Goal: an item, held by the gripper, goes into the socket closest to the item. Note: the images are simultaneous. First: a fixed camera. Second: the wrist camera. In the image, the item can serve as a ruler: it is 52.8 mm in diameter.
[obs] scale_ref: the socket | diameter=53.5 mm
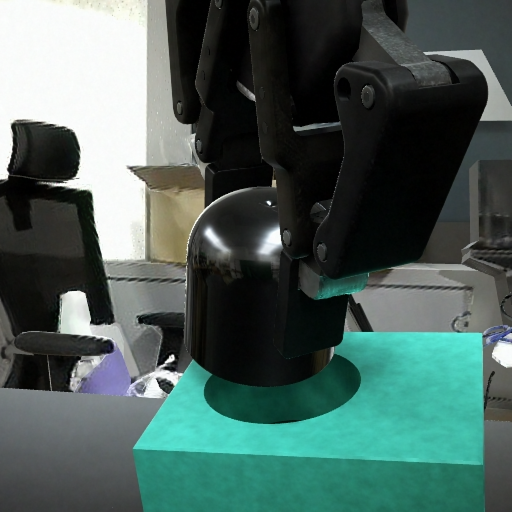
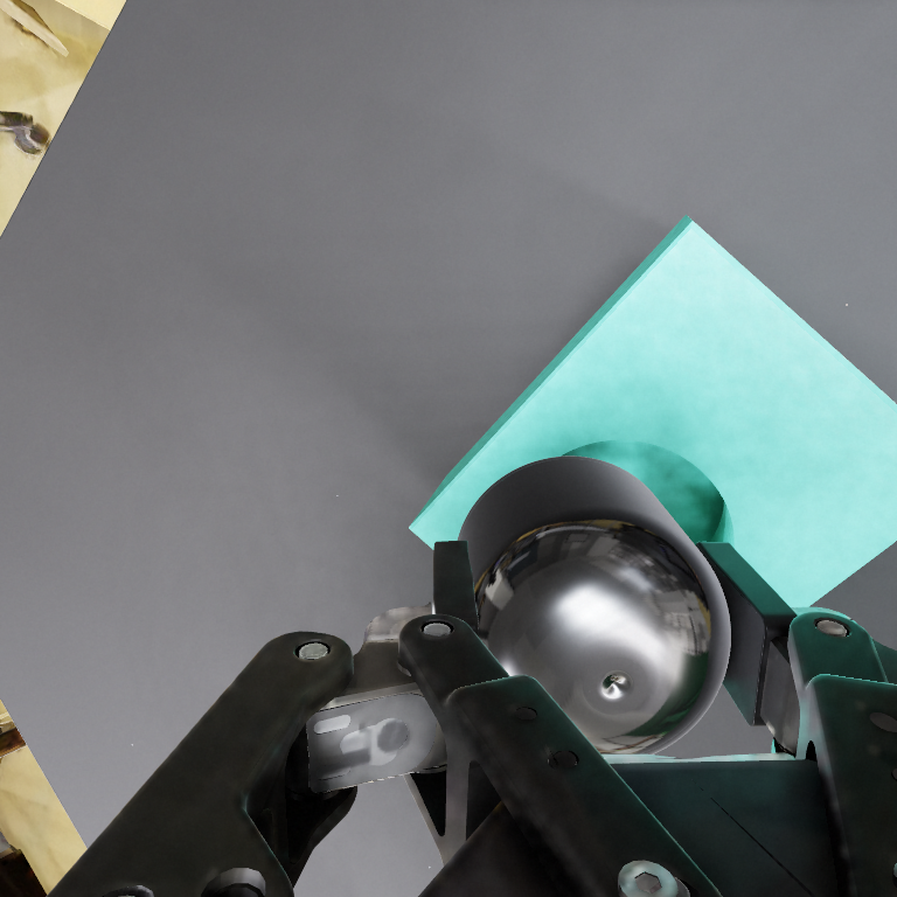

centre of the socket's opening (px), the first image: x=281, y=382
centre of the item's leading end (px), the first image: x=259, y=337
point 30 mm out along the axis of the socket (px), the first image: x=273, y=301
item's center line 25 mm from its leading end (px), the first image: x=264, y=277
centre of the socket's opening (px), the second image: x=621, y=541
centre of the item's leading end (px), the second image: x=564, y=561
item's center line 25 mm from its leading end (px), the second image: x=584, y=610
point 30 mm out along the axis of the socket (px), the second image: x=615, y=601
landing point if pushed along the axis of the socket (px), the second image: x=569, y=539
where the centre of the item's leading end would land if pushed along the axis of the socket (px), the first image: x=263, y=369

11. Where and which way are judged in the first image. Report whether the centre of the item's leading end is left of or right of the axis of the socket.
left

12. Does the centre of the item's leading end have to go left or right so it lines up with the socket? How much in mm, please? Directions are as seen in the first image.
right, 6 mm

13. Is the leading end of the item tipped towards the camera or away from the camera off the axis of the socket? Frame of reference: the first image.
away

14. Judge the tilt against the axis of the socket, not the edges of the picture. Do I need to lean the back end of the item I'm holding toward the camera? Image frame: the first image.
No.

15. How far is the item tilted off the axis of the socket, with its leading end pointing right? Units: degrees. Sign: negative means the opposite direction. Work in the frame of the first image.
-9

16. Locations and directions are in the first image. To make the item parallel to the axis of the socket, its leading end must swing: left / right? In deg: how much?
right, 9°

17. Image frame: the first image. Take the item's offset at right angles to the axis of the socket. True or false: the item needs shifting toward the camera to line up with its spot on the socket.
True

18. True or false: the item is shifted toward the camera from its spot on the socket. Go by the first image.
False
